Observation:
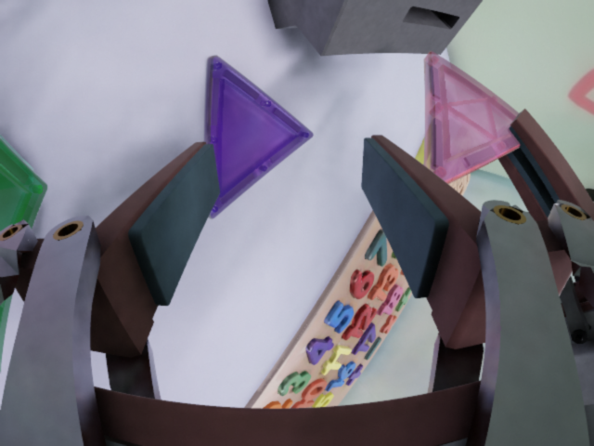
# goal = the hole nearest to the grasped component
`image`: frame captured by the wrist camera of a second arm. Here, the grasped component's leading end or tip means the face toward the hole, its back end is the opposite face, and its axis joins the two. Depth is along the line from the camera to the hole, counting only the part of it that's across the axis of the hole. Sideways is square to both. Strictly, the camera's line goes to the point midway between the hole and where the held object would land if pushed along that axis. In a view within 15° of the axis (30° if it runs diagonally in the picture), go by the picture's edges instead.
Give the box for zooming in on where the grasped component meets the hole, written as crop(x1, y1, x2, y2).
crop(290, 0, 560, 270)
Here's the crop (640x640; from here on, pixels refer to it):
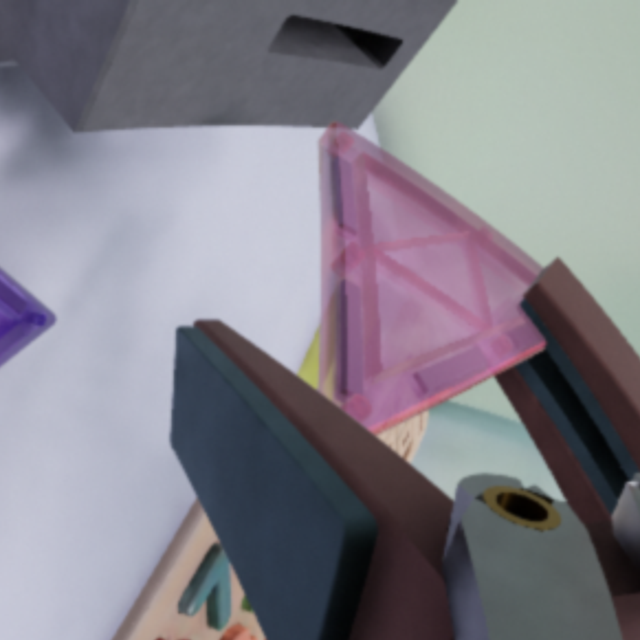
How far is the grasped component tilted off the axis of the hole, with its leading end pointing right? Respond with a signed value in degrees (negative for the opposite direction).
-1
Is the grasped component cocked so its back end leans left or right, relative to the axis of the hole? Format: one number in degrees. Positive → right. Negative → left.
1
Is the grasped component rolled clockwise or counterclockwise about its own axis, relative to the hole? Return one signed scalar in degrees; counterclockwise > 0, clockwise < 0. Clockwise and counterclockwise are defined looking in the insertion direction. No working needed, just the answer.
-1
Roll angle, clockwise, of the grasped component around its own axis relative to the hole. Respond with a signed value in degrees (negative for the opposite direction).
1
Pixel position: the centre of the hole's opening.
(341, 44)
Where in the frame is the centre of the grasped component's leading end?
(326, 130)
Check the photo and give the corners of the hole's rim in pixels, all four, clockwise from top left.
(288, 14), (404, 40), (382, 69), (265, 52)
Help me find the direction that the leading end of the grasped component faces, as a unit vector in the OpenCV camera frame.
[-0.45, -0.87, 0.22]
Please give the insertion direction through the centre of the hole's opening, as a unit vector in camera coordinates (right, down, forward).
[-0.44, -0.87, 0.21]
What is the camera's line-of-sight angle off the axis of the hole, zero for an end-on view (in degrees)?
60
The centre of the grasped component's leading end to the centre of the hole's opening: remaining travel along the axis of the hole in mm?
17 mm
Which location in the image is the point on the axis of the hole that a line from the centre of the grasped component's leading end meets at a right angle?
(396, 99)
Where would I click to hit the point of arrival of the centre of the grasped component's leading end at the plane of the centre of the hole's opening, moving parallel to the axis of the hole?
(272, 73)
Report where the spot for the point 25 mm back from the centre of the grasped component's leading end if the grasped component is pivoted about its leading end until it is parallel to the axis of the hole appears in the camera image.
(411, 233)
